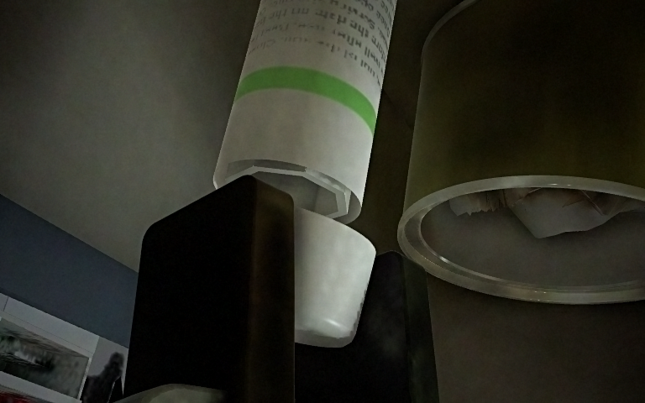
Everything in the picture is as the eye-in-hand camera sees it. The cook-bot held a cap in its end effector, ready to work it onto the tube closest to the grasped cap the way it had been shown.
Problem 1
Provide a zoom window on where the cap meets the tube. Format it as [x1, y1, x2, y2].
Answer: [150, 0, 470, 320]
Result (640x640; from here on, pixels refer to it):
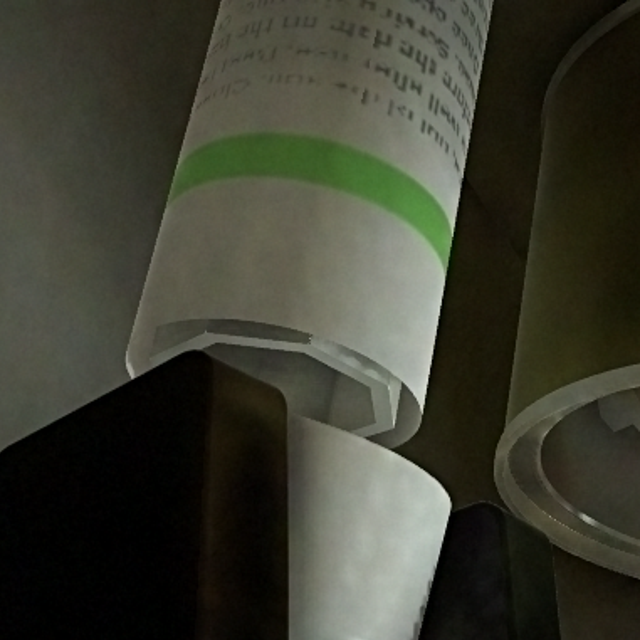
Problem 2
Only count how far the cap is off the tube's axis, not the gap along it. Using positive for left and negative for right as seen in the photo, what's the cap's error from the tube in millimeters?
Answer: -2.0 mm
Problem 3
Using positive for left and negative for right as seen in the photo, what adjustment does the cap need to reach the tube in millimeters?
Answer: +2.0 mm
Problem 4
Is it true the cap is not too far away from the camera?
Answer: Yes
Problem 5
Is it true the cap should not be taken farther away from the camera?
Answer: No
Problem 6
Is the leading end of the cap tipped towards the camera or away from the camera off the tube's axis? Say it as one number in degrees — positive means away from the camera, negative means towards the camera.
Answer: -7
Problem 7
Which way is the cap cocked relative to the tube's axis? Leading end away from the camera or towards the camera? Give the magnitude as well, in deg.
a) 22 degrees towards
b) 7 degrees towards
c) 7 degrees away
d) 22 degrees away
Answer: b
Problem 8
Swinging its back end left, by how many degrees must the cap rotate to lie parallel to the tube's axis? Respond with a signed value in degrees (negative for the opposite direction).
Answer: -4
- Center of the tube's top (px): (273, 394)
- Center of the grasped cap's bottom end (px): (287, 461)
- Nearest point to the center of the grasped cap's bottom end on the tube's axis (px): (254, 485)
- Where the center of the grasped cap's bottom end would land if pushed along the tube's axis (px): (306, 365)
